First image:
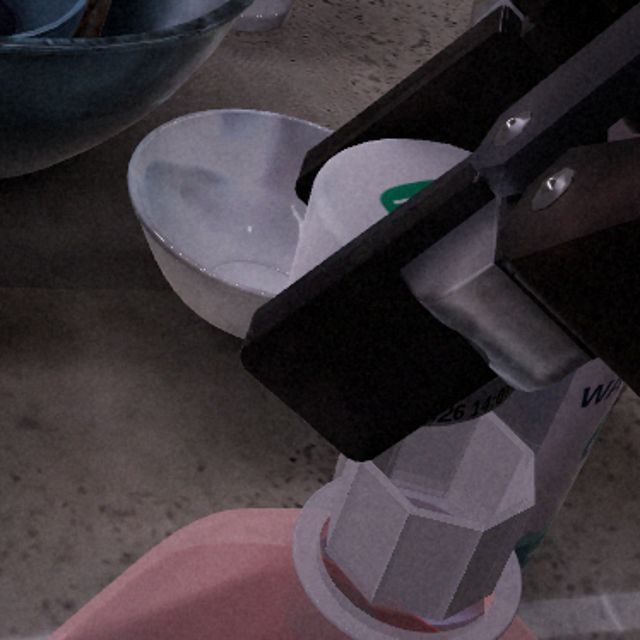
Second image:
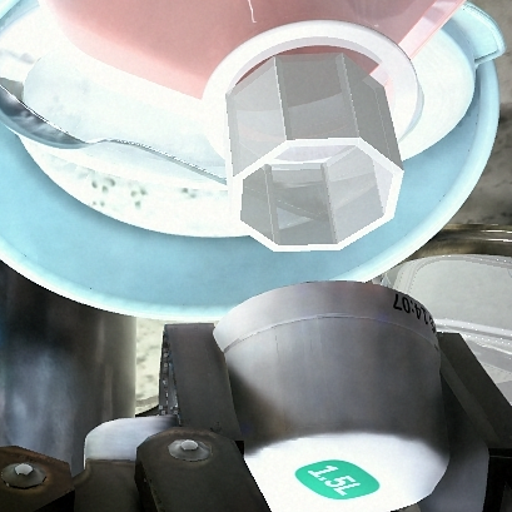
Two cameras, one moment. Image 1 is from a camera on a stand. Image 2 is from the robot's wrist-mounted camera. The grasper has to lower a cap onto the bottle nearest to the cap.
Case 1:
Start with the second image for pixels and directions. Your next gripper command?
Tilt the cap's rear end 6° towards the camera, pivoting on its leading end. Shift the cap 2 mm right and 11 mm towards the camera. Then push it straight on.
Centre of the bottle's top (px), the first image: (449, 456)
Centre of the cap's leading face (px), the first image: (402, 342)
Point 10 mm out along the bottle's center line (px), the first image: (472, 402)
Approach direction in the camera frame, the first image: [-0.32, 0.80, 0.51]
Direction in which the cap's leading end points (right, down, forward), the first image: [-0.23, 0.83, 0.52]
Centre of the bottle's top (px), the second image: (314, 198)
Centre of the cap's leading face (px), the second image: (321, 337)
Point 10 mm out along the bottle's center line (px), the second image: (322, 250)
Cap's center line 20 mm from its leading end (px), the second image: (335, 466)
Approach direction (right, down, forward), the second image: [0.05, -0.77, 0.64]
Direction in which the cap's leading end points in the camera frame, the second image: [0.05, -0.83, 0.55]
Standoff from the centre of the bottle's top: 17 mm
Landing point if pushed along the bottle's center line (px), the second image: (307, 249)
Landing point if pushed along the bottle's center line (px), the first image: (365, 435)
